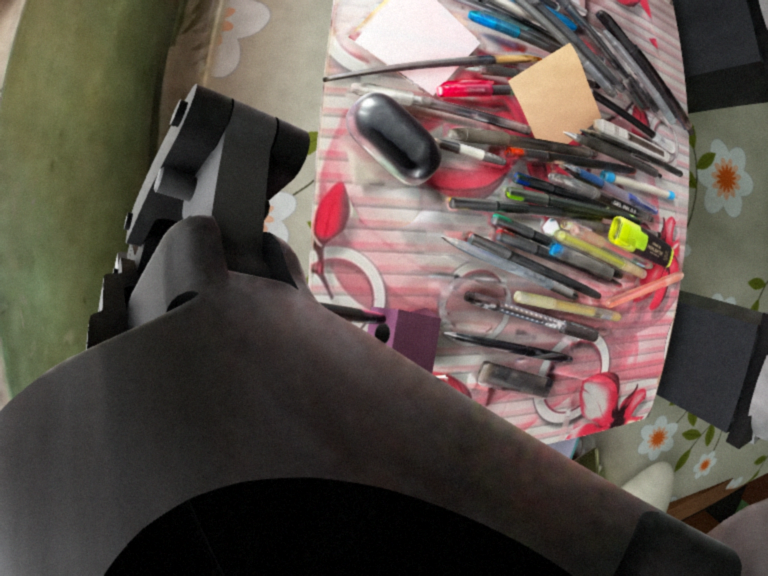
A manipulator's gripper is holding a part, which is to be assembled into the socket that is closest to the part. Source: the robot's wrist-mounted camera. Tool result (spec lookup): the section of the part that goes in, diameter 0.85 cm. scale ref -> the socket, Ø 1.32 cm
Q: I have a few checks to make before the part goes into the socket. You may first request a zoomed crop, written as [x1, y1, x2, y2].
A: [340, 280, 440, 380]
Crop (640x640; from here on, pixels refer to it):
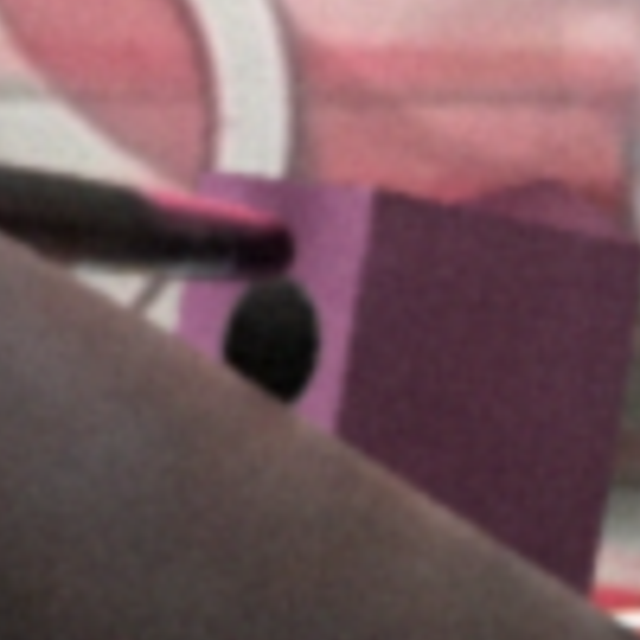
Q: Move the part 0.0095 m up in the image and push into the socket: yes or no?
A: No. That move goes the wrong way. Swing the part's rear end 2° up in the image and 4° away from the camera, pivoting on its leading end. Move the part 0.0095 m down in the image. Then guide it straight in.
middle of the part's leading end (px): [276, 250]
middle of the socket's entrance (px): [270, 346]
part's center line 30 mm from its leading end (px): [57, 221]
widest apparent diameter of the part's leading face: 71 px
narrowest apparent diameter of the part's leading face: 52 px
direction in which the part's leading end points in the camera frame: [0.67, 0.15, 0.73]
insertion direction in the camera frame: [0.71, 0.19, 0.68]
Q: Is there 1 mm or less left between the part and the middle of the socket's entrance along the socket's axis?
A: yes
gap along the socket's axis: 0.0005 m
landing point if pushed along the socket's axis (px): [280, 251]
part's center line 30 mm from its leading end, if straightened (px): [45, 206]
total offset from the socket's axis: 0.0096 m
